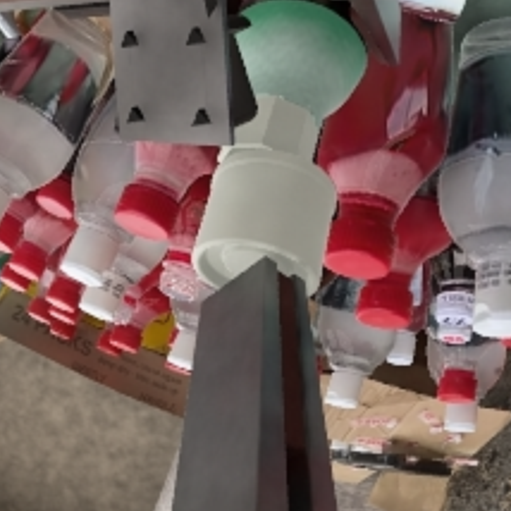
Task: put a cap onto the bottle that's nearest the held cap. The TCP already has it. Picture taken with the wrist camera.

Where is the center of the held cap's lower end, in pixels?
[275, 186]

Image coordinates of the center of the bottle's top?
[261, 169]

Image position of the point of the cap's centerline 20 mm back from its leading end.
[259, 253]

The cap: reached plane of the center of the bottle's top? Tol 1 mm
no

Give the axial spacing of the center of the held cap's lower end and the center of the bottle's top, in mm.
11 mm

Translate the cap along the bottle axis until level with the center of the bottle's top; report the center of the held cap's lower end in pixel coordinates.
[285, 152]

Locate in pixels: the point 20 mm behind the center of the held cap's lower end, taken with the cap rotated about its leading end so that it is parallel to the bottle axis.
[254, 257]

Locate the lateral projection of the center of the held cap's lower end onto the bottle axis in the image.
[251, 202]

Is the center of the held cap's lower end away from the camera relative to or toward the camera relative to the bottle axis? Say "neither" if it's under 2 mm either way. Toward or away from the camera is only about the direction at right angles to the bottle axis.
toward

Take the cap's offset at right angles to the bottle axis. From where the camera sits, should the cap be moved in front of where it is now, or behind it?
behind

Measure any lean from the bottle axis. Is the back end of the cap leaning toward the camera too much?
Yes

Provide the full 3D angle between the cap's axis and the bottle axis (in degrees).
8 deg

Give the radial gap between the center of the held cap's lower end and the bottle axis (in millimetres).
13 mm
